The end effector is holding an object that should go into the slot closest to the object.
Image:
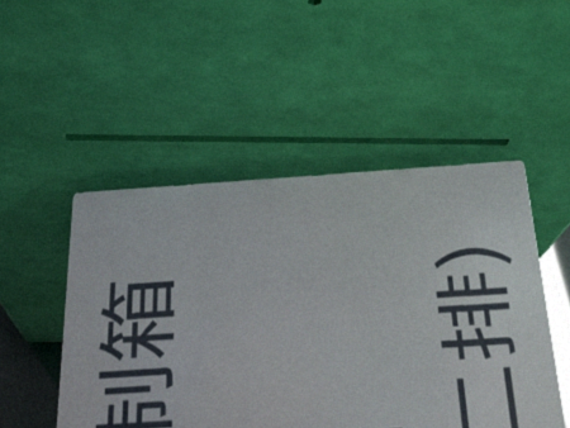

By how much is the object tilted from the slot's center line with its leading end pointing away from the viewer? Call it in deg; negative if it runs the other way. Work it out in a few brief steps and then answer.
If it were straight, the object would be seen about 63° from end-on
It's seen about 70° from end-on
Its back end leans 70 - 63 = 7° away from the viewer, so its leading end points toward the viewer
Final answer: -7

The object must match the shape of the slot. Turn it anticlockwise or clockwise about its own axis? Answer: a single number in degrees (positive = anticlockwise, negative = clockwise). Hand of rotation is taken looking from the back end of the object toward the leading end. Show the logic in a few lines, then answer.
Across its leading end, its midline runs from (74,191) to (523,160)
Matched to the slot, that would run from (63,177) to (513,175)
So it's rolled about 11° anticlockwise
Final answer: -11

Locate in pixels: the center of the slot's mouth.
(292,139)

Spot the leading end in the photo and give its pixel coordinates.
(295,176)

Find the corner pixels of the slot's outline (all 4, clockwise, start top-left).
(62,134), (510,139), (506,145), (64,140)

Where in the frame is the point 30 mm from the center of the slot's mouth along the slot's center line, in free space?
(298,301)

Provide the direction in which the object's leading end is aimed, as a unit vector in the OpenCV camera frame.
[-0.05, -0.92, 0.39]

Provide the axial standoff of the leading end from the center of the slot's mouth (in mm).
7.3 mm

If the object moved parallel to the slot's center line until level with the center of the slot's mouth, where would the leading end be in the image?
(294,140)
